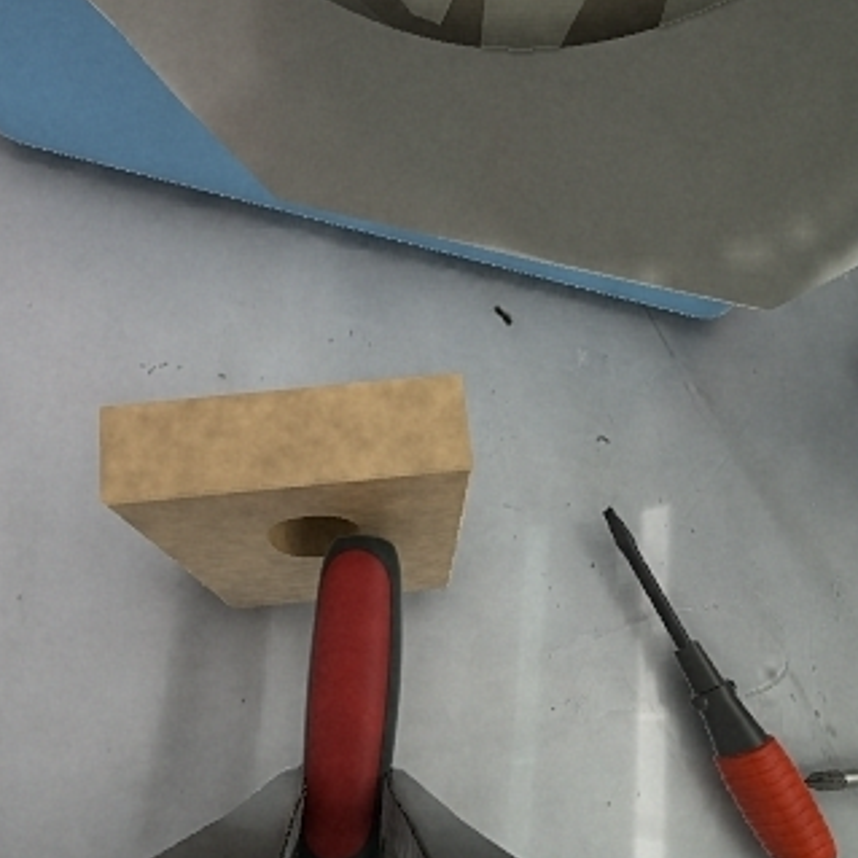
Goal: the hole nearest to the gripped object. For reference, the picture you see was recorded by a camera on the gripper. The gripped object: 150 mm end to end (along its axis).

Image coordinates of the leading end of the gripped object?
[365, 539]
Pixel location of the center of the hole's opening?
[316, 538]
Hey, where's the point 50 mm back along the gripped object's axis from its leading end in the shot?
[341, 782]
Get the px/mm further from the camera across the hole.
2.0
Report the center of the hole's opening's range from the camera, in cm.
11.4 cm
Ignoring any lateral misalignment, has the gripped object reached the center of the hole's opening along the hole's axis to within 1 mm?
yes
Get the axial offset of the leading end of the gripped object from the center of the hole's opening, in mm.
0.9 mm
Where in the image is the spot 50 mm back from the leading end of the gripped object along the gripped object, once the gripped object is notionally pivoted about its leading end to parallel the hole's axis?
[388, 781]
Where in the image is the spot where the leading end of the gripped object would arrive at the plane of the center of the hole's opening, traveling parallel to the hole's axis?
[364, 535]
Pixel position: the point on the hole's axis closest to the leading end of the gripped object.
[316, 542]
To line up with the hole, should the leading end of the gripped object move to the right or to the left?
left
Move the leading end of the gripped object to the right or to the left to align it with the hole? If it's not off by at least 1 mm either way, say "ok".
left
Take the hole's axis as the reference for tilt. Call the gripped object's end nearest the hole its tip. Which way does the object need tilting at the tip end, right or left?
Left
